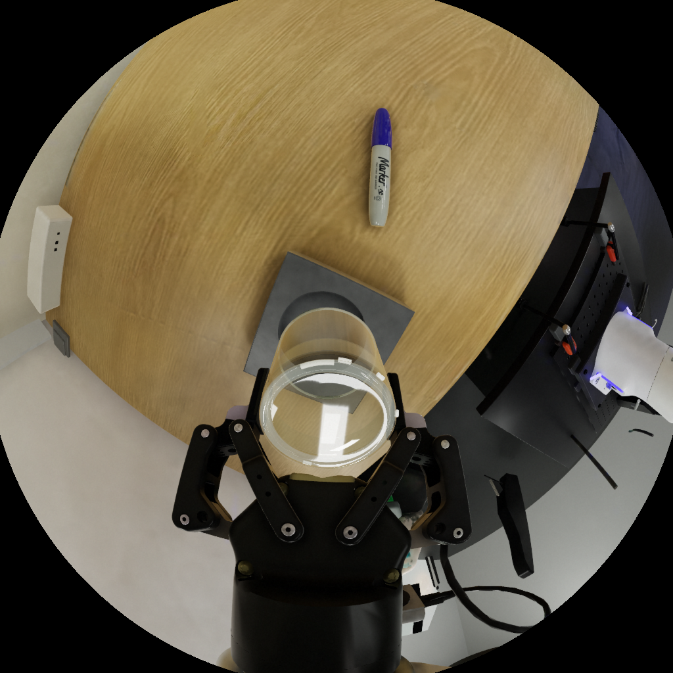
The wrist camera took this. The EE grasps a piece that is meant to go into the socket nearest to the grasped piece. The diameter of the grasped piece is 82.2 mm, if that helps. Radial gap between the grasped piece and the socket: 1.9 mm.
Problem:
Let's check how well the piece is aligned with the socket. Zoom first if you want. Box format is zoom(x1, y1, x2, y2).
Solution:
zoom(230, 220, 460, 450)
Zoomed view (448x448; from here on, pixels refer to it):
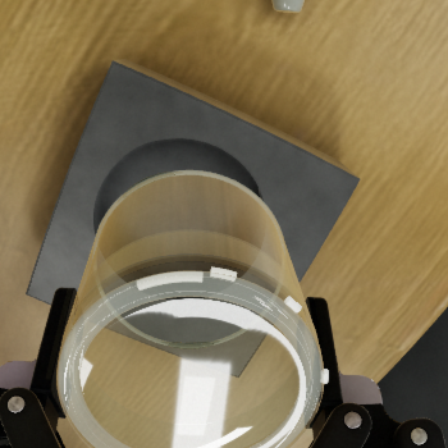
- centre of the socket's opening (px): (178, 225)
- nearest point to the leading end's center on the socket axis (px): (174, 257)

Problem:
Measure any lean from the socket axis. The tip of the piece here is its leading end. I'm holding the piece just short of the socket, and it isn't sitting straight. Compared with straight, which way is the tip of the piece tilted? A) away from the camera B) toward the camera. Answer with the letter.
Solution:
A

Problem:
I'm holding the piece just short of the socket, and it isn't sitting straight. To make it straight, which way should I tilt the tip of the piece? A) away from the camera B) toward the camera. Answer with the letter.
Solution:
B
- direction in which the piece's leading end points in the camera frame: [-0.04, -0.34, 0.94]
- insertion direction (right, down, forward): [-0.02, -0.37, 0.93]

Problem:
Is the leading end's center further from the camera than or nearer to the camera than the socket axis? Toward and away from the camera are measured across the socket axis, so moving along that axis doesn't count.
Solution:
further

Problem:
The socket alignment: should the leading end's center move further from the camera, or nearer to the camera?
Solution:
nearer

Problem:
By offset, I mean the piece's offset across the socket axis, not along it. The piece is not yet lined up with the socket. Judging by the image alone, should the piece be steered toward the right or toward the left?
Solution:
Toward the left

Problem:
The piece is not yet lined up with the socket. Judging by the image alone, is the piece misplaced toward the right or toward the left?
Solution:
Toward the right
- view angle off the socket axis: 21.4 deg
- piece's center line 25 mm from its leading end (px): (188, 292)
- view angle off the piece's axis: 24.3 deg
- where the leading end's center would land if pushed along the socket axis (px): (189, 231)
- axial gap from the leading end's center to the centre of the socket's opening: 37 mm
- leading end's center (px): (188, 264)
